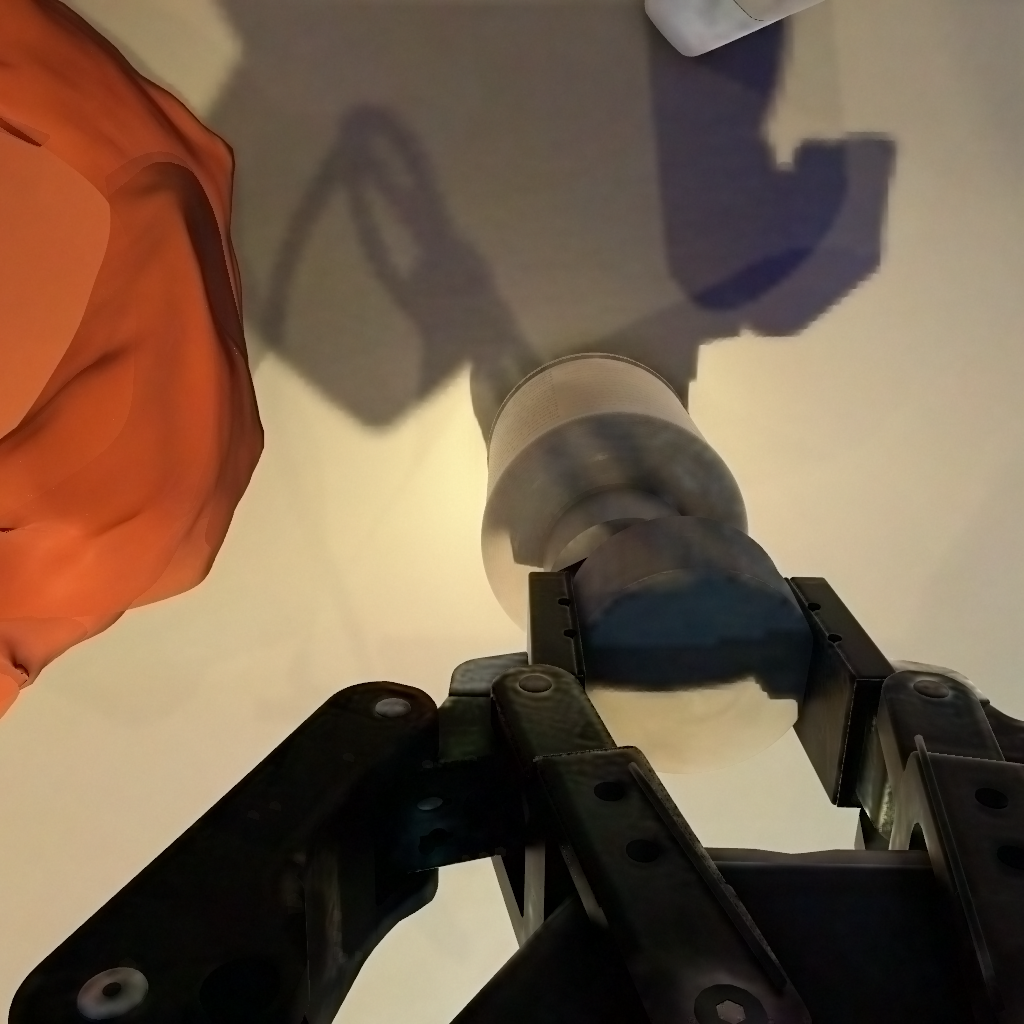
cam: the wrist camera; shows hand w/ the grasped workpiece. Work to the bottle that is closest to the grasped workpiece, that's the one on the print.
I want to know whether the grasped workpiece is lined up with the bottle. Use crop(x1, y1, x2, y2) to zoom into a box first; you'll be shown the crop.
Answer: crop(450, 420, 840, 810)
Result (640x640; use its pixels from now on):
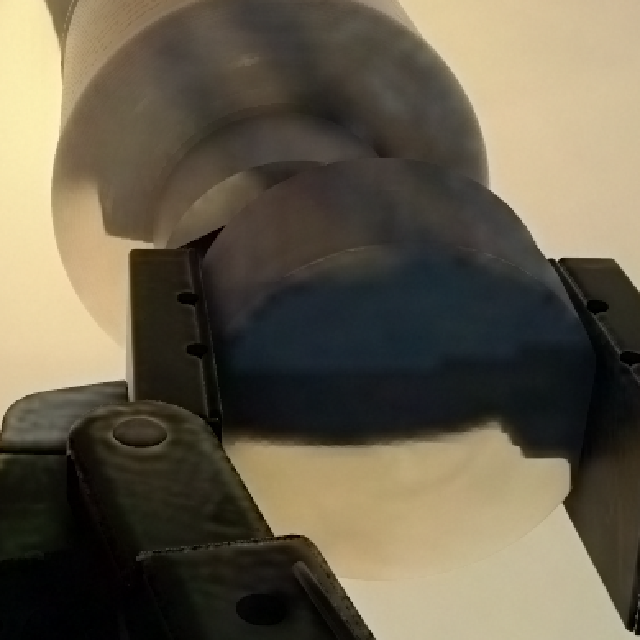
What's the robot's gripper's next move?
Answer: Swing the grasped workpiece's tail end 2° to the right and 5° toward the viewer, pivoting on its leading end. Move the grasped workpiece 6.9 mm to the left. Then guide it straight on.
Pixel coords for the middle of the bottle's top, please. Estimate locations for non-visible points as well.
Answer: [292, 287]
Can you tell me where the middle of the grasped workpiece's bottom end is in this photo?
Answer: [368, 318]
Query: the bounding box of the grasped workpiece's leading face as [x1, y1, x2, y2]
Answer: [188, 157, 548, 463]
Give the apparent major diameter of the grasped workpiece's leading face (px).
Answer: 363 px
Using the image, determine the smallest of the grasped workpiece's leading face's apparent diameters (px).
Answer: 303 px
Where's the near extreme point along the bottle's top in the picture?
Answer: [254, 165]
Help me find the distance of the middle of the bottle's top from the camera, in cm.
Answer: 18.5 cm
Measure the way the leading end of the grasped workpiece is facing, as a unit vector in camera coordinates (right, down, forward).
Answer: [0.01, -0.44, 0.90]
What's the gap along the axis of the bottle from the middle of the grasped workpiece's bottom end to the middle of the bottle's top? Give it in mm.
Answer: 12.9 mm
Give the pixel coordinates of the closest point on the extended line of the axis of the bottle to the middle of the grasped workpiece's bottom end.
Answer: [306, 338]
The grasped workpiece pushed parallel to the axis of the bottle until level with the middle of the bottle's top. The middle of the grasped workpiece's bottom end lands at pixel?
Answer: [350, 268]
